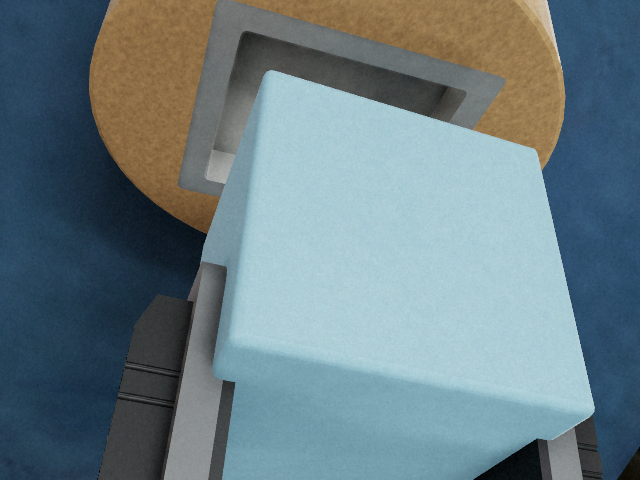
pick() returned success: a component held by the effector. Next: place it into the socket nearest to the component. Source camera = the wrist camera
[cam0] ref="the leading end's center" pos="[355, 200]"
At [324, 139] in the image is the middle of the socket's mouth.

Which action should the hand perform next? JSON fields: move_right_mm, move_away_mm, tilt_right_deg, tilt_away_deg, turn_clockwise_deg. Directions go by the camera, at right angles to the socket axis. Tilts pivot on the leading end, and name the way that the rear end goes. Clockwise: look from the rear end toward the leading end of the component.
{"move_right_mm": -7.3, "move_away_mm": 17.0, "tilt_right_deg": -1, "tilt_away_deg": 4, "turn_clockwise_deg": -2}

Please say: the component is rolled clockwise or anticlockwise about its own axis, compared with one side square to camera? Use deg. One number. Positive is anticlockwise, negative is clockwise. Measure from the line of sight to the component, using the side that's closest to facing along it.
-21

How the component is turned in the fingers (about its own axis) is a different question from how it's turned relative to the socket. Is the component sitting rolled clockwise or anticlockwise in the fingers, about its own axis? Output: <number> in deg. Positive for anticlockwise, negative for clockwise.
0
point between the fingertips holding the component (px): [365, 353]
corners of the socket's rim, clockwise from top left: [242, 29], [469, 91], [384, 219], [203, 178]
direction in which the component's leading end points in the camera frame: [0.04, -0.78, 0.62]
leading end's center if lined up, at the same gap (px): [317, 247]
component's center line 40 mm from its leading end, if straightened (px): [350, 396]
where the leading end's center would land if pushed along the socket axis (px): [358, 87]
